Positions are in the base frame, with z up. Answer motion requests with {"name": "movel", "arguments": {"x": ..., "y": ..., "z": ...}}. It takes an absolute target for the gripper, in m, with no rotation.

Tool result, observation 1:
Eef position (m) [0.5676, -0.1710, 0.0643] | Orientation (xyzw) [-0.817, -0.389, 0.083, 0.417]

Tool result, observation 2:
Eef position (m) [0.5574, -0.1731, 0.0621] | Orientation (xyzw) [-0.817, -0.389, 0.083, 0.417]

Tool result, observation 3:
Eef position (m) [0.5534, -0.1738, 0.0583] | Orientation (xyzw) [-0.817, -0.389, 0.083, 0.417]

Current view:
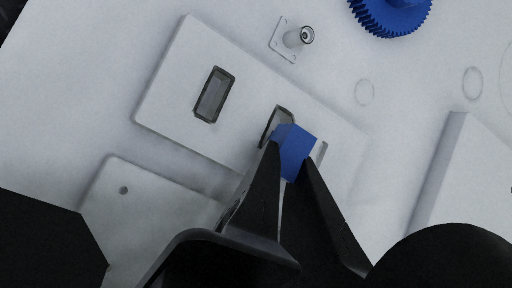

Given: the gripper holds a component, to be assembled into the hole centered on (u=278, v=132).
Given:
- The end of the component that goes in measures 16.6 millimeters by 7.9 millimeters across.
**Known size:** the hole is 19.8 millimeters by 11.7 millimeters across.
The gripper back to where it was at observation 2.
{"name": "movel", "arguments": {"x": 0.5574, "y": -0.1731, "z": 0.0621}}
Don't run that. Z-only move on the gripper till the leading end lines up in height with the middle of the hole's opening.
{"name": "movel", "arguments": {"x": 0.5534, "y": -0.1738, "z": 0.0547}}
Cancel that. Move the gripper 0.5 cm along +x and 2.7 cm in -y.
{"name": "movel", "arguments": {"x": 0.5584, "y": -0.2008, "z": 0.0583}}
